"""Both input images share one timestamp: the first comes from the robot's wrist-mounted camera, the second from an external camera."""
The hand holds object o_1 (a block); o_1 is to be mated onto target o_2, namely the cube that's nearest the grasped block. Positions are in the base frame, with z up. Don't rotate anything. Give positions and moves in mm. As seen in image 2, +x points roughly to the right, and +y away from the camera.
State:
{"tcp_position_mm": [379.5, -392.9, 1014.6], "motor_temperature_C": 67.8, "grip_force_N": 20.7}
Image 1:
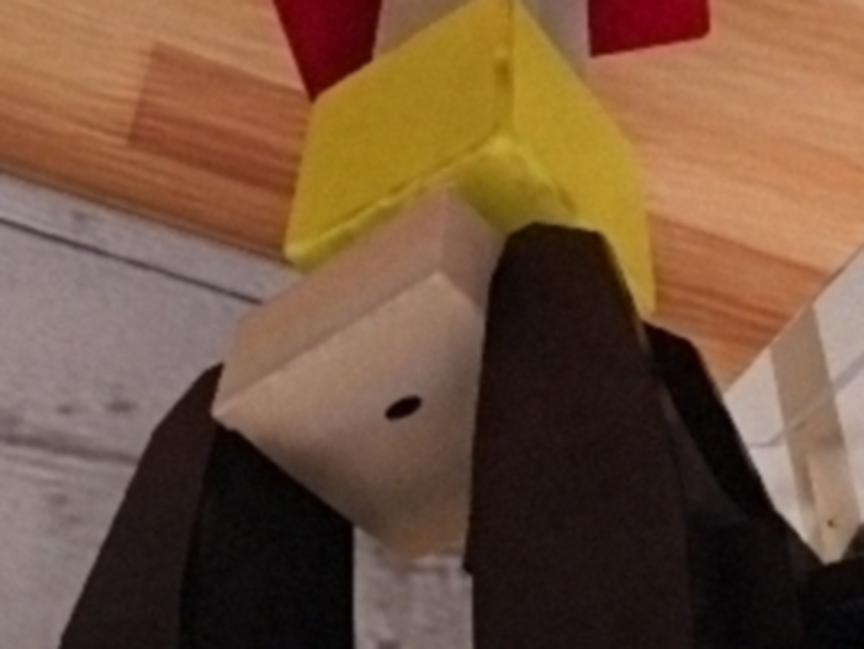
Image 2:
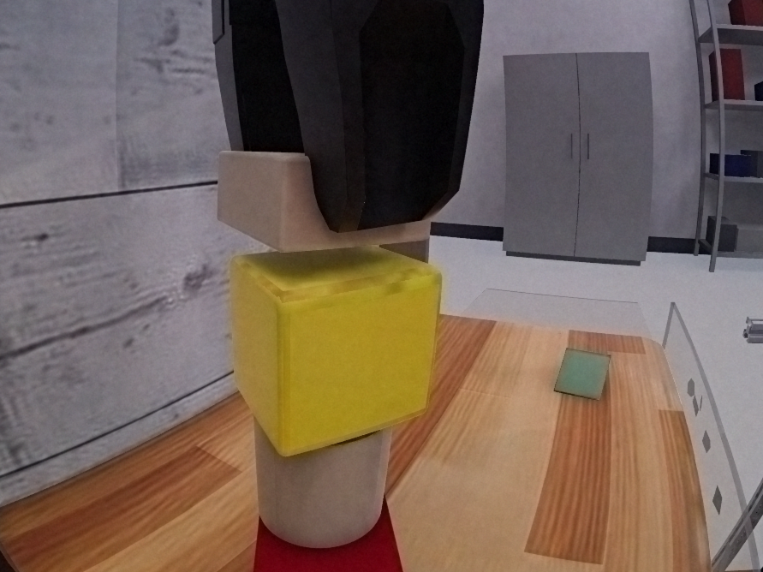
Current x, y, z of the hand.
[379.5, -392.9, 1014.6]
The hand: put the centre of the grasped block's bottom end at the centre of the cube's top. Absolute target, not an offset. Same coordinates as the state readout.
[381.4, -397.2, 1010.2]
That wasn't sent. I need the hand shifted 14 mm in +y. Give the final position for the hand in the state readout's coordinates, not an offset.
[379.5, -378.9, 1014.6]
